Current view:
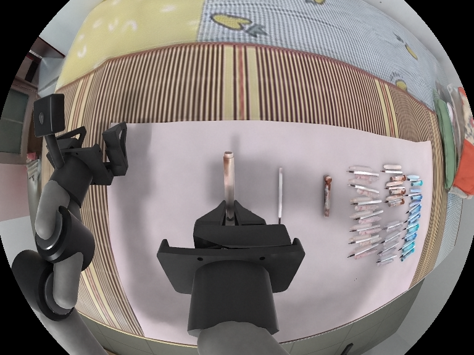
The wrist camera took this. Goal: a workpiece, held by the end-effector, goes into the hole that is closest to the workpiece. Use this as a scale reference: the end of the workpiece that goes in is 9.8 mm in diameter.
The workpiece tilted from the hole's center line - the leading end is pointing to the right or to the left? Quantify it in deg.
0°

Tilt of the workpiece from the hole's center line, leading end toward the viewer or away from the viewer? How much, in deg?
2° away
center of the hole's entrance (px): (230, 218)
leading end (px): (230, 217)
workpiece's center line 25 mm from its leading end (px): (229, 202)
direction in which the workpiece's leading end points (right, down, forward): [0.00, 0.89, 0.46]
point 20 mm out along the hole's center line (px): (229, 206)
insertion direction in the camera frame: [0.00, 0.90, 0.44]
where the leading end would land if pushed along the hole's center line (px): (230, 219)
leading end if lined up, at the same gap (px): (230, 216)
